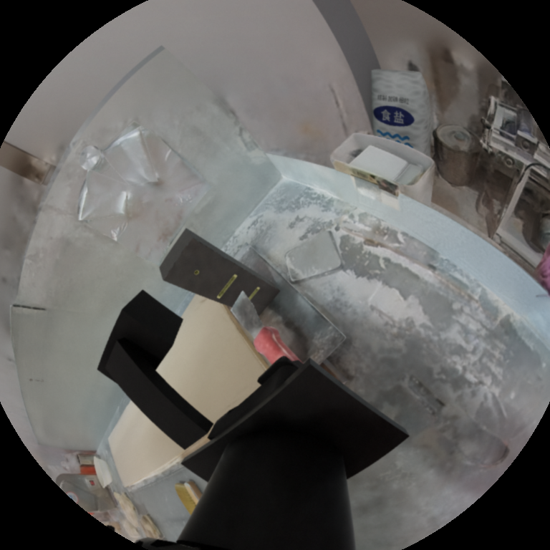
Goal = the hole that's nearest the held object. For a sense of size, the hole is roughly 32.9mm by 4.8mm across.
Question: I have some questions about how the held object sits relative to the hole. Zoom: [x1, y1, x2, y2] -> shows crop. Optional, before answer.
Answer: [180, 230, 330, 380]
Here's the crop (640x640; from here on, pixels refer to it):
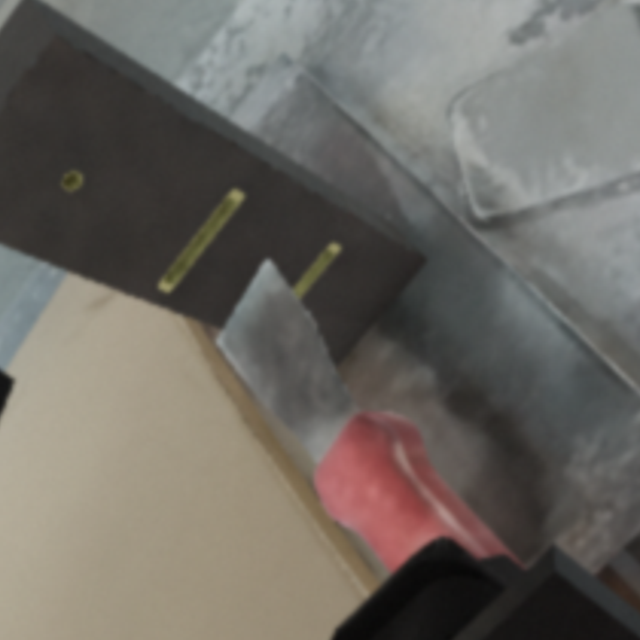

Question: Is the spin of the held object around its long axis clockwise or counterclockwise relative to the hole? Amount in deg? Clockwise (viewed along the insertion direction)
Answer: 10.7° counterclockwise

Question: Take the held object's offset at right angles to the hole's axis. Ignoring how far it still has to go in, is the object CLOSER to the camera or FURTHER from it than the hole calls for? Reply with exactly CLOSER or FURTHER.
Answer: CLOSER

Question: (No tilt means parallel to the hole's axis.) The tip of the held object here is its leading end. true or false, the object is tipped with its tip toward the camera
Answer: false

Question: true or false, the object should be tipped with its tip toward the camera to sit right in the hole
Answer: true
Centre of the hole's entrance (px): (200, 241)
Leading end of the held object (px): (241, 300)
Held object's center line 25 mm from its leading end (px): (284, 359)
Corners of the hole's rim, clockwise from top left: (228, 196), (239, 202), (173, 285), (162, 281)
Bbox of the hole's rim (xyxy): [162, 196, 239, 285]
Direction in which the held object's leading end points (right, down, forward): [-0.56, -0.52, 0.65]
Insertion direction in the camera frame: [-0.57, -0.54, 0.62]
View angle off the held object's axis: 47.8°
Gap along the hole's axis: 30.2 mm
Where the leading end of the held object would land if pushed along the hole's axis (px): (195, 237)
